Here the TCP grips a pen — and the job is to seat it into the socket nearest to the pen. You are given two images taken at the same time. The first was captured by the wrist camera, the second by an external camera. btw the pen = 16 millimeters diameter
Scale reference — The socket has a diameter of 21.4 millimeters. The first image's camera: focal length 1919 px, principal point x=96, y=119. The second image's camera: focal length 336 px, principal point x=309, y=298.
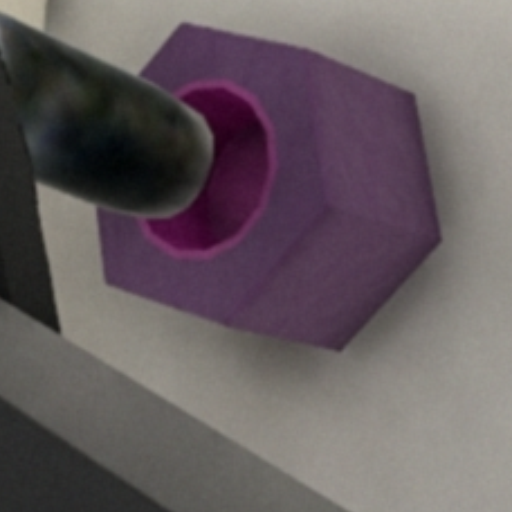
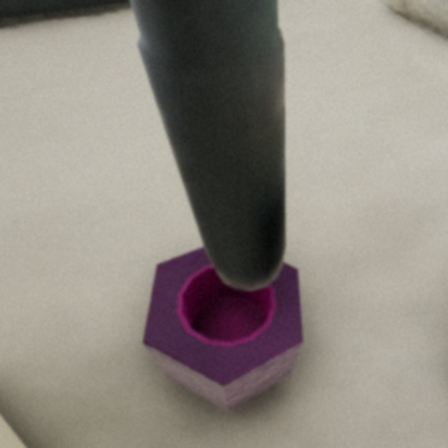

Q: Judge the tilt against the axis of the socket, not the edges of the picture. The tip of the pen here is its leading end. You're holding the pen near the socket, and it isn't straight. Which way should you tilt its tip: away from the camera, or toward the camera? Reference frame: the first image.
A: away
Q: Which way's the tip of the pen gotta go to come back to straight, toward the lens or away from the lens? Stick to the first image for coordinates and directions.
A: Away
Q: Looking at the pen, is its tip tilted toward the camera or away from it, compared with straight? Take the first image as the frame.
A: toward
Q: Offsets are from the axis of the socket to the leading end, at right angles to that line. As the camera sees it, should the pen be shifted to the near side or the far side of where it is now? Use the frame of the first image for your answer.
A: the far side
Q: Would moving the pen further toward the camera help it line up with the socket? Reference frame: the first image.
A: No
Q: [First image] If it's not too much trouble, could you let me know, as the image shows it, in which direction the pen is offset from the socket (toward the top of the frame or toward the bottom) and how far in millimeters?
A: Toward the bottom of the frame, 1 mm
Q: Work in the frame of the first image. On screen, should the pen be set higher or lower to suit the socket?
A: higher
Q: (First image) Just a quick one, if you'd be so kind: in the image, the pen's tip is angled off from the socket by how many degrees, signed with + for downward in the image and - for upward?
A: +4°
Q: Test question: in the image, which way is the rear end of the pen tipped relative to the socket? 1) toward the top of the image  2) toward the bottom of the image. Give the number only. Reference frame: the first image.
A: 1
